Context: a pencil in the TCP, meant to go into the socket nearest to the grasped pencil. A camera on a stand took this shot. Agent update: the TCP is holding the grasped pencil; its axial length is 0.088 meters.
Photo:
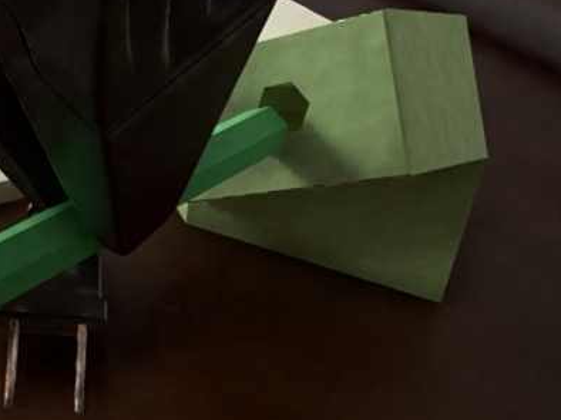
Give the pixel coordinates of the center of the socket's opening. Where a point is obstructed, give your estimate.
(282, 108)

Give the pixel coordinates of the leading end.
(266, 128)

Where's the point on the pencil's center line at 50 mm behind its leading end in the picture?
(47, 243)

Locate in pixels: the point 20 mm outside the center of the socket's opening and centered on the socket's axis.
(215, 113)

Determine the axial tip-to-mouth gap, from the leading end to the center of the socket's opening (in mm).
2.4 mm

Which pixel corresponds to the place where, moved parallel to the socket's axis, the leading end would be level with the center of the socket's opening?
(273, 128)

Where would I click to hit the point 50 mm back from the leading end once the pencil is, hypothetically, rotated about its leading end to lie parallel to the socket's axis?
(64, 151)

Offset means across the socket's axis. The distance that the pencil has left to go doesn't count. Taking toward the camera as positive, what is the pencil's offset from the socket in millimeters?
-1.6 mm

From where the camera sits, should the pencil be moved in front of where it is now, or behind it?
in front

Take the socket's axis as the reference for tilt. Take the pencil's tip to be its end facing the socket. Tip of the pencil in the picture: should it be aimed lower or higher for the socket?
lower

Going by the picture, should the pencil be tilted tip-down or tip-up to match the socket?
tip-down

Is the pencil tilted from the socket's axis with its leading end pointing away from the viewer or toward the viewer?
toward

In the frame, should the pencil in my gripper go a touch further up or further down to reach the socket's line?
up

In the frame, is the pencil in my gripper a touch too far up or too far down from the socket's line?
down

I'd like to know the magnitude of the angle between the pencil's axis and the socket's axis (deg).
14.3°
